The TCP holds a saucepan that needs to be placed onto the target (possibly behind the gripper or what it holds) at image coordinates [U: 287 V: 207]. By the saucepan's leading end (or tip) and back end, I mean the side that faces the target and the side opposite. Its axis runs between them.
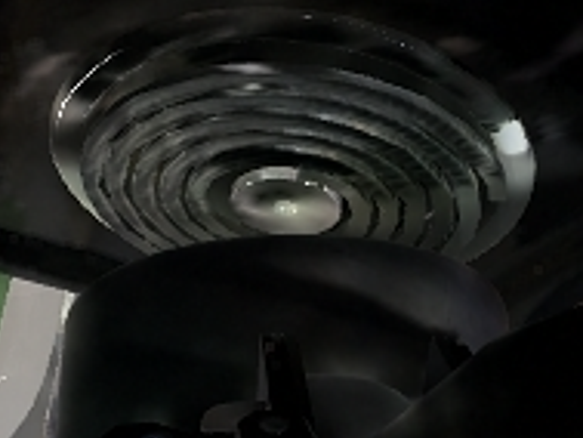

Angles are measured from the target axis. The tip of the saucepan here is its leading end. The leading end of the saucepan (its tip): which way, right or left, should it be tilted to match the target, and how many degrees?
Right, 8.0°
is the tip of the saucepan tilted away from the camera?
no
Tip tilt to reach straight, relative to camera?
4.3° away from the camera.
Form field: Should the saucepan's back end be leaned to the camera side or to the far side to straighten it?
The back end should be leaned 4.3° to the camera side.
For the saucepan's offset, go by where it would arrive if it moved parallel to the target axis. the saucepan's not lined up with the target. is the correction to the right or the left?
to the left
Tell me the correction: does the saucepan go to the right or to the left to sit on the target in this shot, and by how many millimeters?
To the left, 4.6 millimeters
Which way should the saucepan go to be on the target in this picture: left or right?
left
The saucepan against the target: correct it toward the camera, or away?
toward the camera
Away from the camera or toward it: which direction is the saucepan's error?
Away from the camera.
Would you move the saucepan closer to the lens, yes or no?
Yes
